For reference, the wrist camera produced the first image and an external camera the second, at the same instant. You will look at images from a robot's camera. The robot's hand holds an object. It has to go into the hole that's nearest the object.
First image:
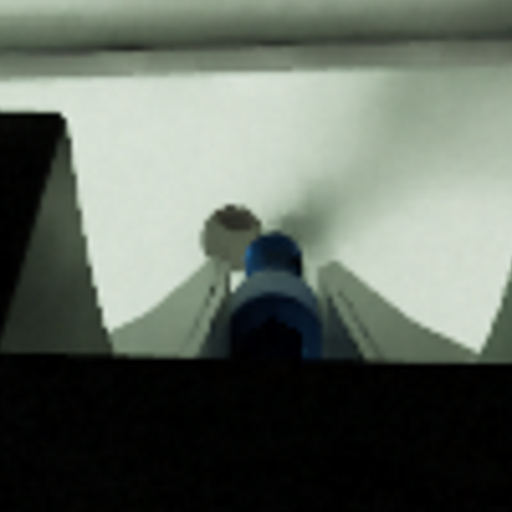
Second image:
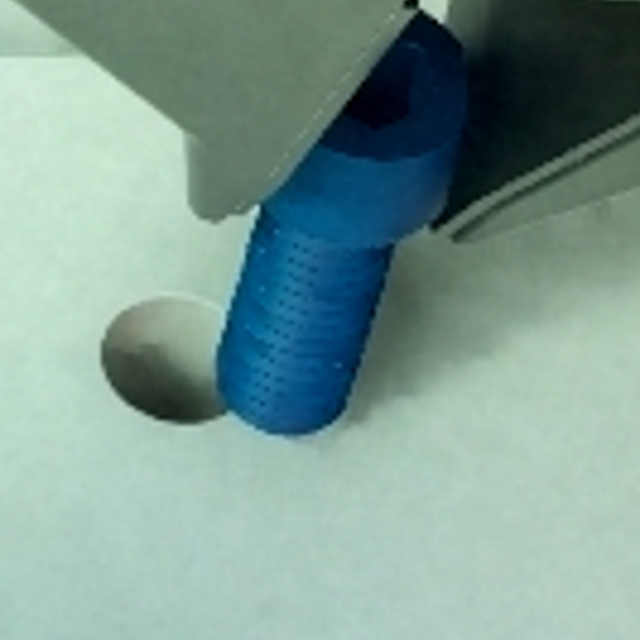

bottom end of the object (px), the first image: (273, 261)
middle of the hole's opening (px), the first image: (233, 239)
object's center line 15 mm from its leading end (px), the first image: (273, 305)
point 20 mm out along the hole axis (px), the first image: (222, 305)
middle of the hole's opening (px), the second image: (179, 358)
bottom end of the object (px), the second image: (280, 381)
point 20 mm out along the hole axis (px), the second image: (226, 159)
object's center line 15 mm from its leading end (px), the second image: (324, 221)
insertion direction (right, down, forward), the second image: [-0.08, 0.61, 0.79]
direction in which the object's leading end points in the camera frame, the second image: [-0.11, 0.66, 0.74]
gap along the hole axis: 1.4 mm
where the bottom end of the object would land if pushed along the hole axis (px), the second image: (277, 395)
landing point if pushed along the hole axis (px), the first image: (273, 257)
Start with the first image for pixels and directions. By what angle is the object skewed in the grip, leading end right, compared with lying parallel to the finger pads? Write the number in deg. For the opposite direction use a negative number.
1
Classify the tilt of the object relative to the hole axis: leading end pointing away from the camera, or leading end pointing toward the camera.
away
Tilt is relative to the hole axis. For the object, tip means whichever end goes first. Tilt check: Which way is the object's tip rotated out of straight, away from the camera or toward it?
The tip is rotated 4° away from the camera.
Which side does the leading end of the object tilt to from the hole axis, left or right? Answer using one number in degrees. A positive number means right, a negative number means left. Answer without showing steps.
-1
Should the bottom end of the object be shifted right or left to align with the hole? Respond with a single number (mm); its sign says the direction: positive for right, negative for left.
-6.0
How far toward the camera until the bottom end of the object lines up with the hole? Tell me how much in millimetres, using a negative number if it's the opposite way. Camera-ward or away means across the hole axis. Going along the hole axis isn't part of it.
1.6
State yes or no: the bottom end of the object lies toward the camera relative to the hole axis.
no
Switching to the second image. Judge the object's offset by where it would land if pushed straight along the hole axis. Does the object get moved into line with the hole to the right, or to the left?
left
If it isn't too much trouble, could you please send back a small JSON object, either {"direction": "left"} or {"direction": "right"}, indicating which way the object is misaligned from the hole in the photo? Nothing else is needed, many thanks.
{"direction": "right"}
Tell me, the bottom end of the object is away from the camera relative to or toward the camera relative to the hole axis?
toward
